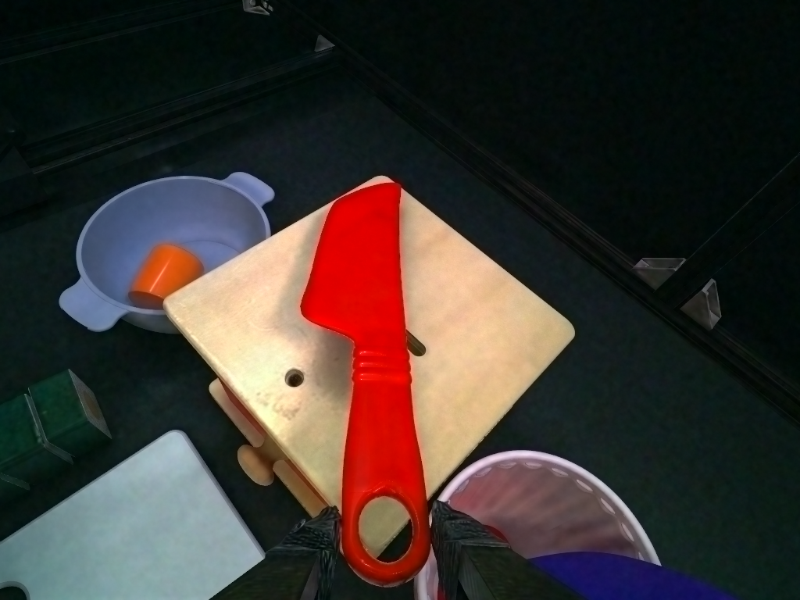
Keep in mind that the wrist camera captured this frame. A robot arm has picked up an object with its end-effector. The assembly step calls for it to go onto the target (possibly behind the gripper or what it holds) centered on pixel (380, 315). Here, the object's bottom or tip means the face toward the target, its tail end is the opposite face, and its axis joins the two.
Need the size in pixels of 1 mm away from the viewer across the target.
1.7
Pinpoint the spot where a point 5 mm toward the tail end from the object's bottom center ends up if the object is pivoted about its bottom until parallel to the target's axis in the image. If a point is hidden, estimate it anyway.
(383, 307)
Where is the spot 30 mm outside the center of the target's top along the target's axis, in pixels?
(387, 280)
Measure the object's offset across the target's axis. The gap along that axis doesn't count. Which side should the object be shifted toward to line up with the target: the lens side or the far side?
the far side
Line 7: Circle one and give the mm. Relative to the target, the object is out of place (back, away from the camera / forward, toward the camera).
Forward, toward the camera, 18.9 mm
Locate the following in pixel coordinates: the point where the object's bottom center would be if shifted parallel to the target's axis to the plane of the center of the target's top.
(375, 348)
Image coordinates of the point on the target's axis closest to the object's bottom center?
(387, 278)
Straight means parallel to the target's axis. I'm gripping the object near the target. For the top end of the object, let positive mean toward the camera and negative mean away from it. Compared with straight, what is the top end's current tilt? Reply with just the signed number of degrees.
-11
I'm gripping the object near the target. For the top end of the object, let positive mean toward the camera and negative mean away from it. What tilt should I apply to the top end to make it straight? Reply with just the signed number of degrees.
11
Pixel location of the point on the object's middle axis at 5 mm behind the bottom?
(383, 305)
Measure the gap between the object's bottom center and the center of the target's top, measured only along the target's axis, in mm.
31.5
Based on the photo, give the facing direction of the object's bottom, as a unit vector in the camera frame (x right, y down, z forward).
[-0.13, 0.71, 0.70]
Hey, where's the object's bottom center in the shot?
(382, 314)
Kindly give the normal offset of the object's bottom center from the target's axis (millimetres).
18.9
